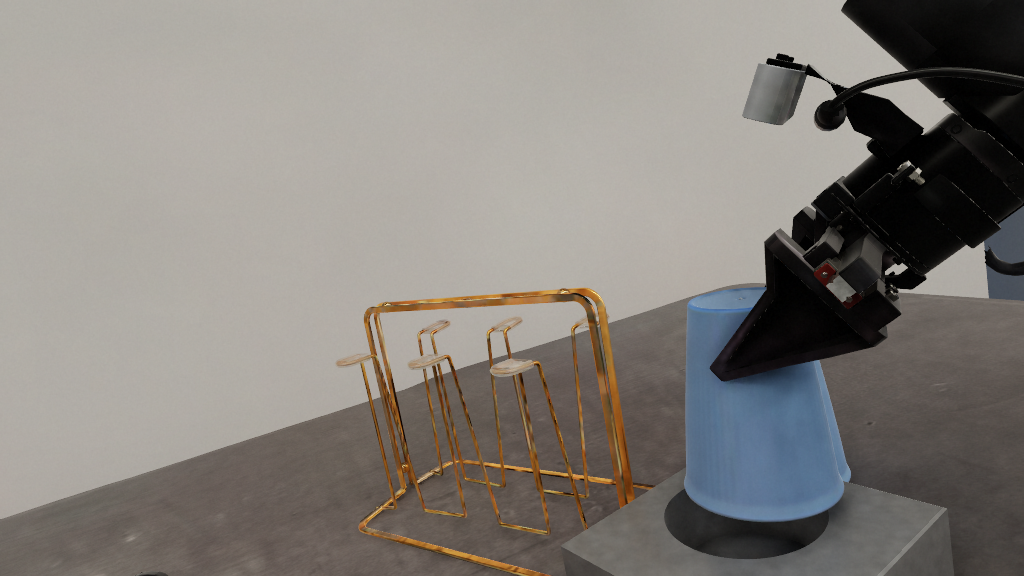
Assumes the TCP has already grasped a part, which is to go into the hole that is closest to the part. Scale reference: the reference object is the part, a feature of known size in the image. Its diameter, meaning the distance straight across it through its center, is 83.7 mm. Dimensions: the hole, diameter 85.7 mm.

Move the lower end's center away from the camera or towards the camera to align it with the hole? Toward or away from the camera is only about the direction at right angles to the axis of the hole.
towards
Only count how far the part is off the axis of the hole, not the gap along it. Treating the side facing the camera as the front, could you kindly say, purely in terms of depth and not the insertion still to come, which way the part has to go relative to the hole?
Toward the front
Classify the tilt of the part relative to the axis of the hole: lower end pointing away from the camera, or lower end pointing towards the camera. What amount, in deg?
towards, 1°
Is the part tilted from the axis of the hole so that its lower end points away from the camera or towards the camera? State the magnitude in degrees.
towards, 1°
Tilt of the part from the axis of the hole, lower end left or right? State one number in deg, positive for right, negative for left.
-2
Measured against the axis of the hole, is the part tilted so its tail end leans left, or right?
right
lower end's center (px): (760, 483)
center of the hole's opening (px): (742, 512)
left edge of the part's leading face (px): (684, 484)
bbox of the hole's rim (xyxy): [664, 474, 828, 558]
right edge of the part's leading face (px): (842, 482)
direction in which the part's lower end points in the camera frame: [0.16, 0.98, 0.15]
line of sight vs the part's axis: 63°
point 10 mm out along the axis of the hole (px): (740, 495)
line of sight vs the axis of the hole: 60°
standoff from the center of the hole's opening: 10.0 mm
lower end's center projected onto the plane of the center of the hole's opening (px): (763, 499)
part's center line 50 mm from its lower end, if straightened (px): (748, 399)
